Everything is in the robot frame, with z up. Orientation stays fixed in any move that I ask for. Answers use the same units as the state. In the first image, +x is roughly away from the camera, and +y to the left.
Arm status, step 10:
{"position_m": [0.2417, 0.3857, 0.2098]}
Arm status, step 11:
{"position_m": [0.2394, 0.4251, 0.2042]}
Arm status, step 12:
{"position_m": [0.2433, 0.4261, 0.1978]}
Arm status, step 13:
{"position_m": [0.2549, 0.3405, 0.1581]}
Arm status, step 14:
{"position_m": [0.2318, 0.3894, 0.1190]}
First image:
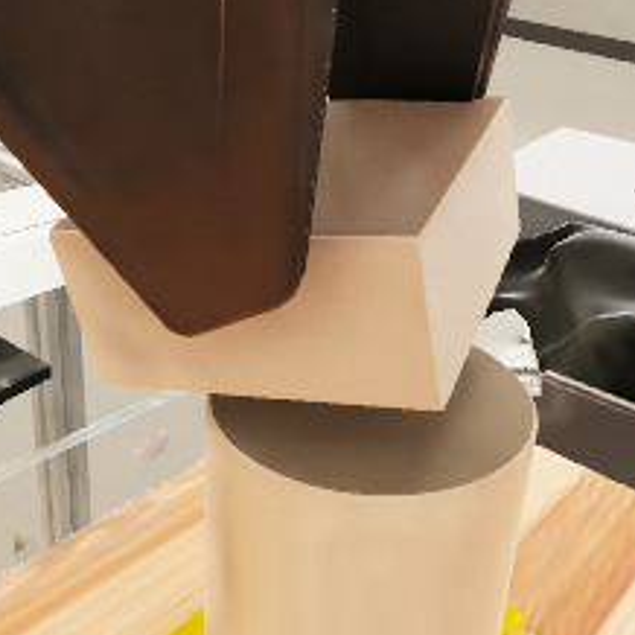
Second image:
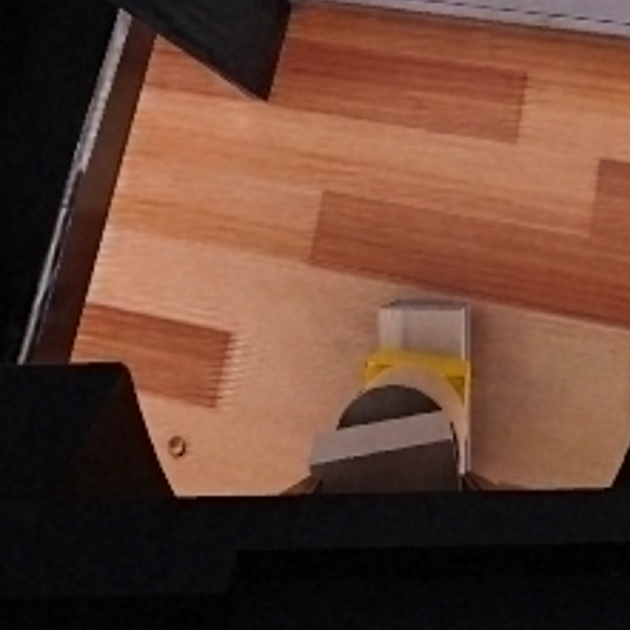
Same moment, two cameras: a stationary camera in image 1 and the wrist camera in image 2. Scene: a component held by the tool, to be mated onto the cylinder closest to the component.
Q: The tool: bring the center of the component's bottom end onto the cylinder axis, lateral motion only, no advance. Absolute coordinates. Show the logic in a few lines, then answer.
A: Now at [0.2318, 0.3894, 0.1190]
Move by [-0.0019, -0.0045, 0.0000]
x: 0.2318 - 0.0019 = 0.2299
y: 0.3894 - 0.0045 = 0.3849
z: 0.1190 + 0.0000 = 0.1190
So: [0.2299, 0.3849, 0.1190]
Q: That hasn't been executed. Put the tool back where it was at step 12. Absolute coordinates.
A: [0.2433, 0.4261, 0.1978]
